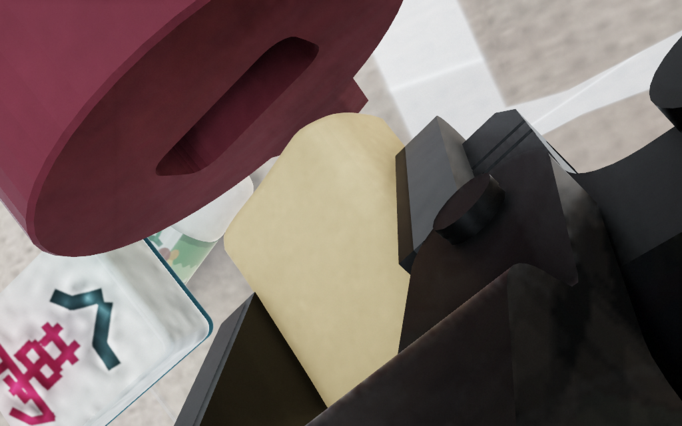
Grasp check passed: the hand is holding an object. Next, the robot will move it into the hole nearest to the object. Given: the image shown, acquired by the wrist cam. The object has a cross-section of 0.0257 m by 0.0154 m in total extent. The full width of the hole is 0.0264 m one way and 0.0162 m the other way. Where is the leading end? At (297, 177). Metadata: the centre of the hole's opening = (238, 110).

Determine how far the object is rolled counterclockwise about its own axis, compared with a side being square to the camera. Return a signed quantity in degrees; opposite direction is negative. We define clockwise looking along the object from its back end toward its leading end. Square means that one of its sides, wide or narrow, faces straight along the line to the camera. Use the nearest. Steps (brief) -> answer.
Across its leading end, its midline runs from (250, 241) to (350, 106)
Square to the camera, that would run from (219, 233) to (375, 122)
So it's rolled about 34° counterclockwise
Answer: 34
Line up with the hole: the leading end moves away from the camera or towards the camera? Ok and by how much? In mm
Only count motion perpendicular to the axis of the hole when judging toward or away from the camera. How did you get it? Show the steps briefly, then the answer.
Leading end at (297, 177), hole at (238, 110)
Gap along the axis ≈ 12.7 mm
Pushed straight in, it lands at (237, 106)
Its miss has a component of 3.9 px towards the camera
Scale that way ≈ 2.46 px/mm
Offset = 3.9 / 2.46 = 1.6 mm
Answer: away, 1.6 mm
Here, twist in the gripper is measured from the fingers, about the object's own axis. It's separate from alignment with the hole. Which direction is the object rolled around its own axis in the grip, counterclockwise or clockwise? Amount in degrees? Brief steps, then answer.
Across its leading end, its midline runs from (250, 241) to (350, 106)
Square in the fingers, that would run from (235, 240) to (364, 110)
So it's rolled about 15° counterclockwise
Answer: counterclockwise, 15°
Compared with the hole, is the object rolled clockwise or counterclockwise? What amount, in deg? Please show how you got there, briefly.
Across its leading end, its midline runs from (250, 241) to (350, 106)
Matched to the hole, that would run from (234, 240) to (365, 110)
So it's rolled about 16° counterclockwise
Answer: counterclockwise, 16°
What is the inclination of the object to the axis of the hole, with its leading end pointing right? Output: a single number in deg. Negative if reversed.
4
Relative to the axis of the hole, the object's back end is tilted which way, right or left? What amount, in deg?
left, 4°
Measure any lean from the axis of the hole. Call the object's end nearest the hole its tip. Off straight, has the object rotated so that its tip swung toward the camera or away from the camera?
Away from the camera
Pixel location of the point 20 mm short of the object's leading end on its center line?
(383, 297)
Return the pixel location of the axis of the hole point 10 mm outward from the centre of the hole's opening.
(285, 165)
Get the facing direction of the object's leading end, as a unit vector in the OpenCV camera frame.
[-0.54, -0.73, 0.42]
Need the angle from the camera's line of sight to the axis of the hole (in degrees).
71°
